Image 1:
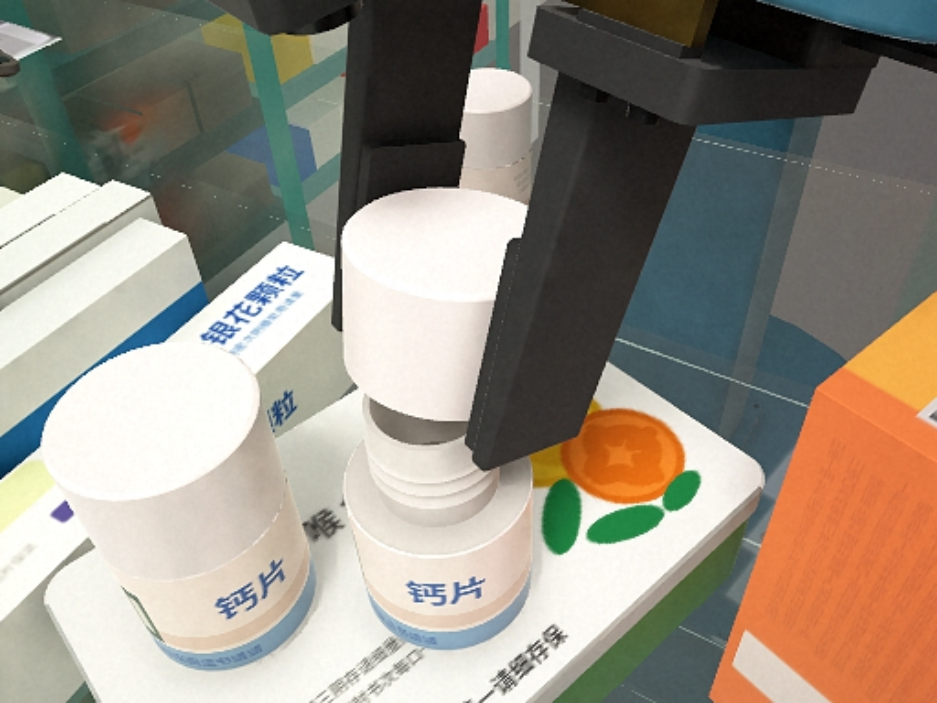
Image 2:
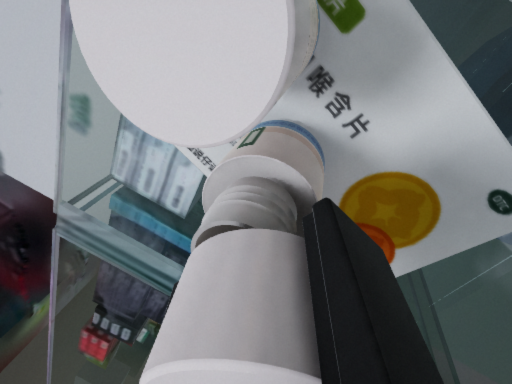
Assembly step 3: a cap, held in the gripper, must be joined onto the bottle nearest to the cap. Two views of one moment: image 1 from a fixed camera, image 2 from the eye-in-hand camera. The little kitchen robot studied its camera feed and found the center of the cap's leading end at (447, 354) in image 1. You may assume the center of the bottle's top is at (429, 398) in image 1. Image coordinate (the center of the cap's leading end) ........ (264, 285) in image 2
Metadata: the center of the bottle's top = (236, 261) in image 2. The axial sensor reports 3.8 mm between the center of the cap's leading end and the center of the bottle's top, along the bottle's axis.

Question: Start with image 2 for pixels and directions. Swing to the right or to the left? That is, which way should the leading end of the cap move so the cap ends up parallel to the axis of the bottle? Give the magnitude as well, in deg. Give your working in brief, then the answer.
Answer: Leading end at (264, 285)
20 mm back along its center line: (254, 375)
If it were straight, that would be at (241, 367)
The difference has a component of 15.7 px to the right
At about 5.27 px/mm, that's 15.7 / 5.27 = 3.0 mm
Its tail end leans asin(3.0 / 20) = 9° that way, so its leading end points to the left
=> Right, 9 deg
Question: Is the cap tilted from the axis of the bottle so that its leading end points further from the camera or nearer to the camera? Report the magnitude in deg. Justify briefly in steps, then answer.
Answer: Leading end at (264, 285)
20 mm back along its center line: (254, 375)
If it were straight, that would be at (241, 367)
The difference has a component of 3.7 px further from the camera
At about 2.59 px/mm, that's 3.7 / 2.59 = 1.4 mm
Its tail end leans asin(1.4 / 20) = 4° that way, so its leading end points nearer to the camera
=> Nearer, 4 deg
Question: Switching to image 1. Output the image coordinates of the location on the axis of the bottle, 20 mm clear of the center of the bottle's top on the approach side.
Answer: (420, 320)
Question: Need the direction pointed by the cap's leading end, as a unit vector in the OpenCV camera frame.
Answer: [-0.07, 0.80, 0.59]
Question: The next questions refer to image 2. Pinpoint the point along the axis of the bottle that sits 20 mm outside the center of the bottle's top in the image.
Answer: (206, 330)
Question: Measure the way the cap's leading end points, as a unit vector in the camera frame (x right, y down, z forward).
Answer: [0.12, -0.60, 0.79]
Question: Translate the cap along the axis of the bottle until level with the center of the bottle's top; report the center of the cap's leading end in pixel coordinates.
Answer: (267, 274)
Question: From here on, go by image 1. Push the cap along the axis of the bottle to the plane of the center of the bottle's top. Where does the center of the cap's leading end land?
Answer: (448, 368)
